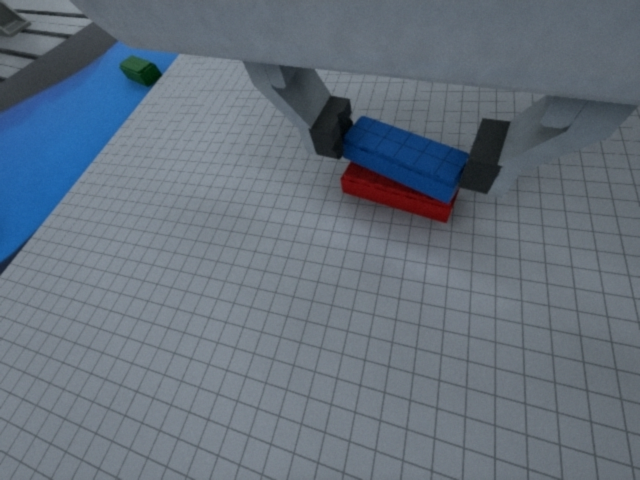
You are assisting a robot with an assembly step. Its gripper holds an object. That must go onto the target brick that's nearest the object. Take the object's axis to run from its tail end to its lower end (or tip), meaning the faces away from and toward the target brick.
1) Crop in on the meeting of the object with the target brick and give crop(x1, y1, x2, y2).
crop(290, 60, 510, 280)
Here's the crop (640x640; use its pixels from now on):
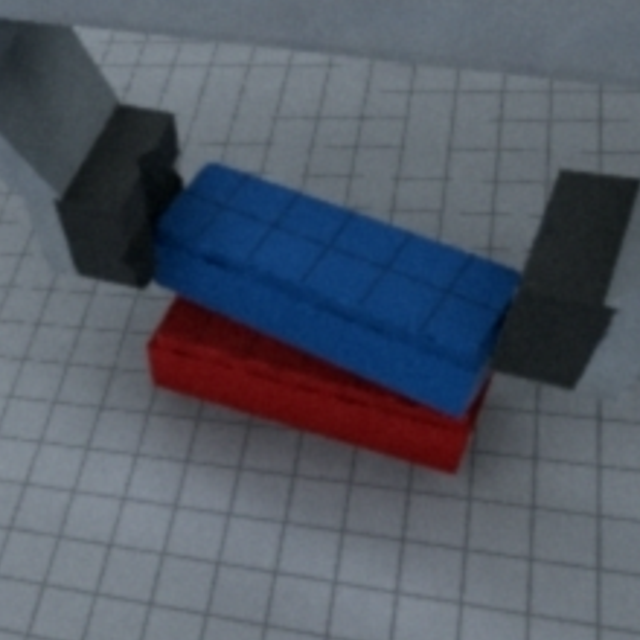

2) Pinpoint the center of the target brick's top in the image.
(316, 338)

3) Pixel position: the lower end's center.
(324, 304)

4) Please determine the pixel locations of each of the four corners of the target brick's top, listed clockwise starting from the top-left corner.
(189, 268), (498, 342), (467, 422), (150, 334)

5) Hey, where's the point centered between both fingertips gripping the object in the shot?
(320, 297)

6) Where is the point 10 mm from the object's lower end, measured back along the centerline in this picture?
(327, 255)

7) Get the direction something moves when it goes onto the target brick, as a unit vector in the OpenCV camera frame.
[0.18, 0.48, 0.86]

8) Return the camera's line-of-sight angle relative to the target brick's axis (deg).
41 degrees

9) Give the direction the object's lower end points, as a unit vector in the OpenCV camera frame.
[0.21, 0.41, 0.89]

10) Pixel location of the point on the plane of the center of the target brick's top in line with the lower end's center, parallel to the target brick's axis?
(322, 323)

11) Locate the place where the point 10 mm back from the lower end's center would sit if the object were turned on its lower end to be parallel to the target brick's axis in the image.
(329, 250)

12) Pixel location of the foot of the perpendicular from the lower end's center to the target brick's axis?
(317, 319)

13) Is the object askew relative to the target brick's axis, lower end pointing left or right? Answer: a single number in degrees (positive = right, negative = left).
1

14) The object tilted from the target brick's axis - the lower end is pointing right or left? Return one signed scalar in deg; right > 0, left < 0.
1

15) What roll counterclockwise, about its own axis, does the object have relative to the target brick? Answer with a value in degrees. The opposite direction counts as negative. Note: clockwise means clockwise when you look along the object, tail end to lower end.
-10

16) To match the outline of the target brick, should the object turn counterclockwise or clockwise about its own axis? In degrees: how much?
Counterclockwise, 10 degrees

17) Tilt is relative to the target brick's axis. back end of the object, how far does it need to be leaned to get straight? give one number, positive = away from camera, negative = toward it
+4°

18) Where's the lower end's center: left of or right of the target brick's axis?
Right

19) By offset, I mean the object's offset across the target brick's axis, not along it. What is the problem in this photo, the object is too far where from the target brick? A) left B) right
B

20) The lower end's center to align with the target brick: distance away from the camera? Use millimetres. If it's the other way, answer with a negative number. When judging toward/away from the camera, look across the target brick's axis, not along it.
-2.8

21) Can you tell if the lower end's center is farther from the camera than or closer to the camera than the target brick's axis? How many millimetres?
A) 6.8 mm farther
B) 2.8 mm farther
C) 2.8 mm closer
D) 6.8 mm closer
B

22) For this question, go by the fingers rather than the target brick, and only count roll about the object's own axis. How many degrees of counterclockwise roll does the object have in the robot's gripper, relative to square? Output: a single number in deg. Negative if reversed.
-12

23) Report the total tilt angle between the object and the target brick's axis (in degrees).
4 degrees
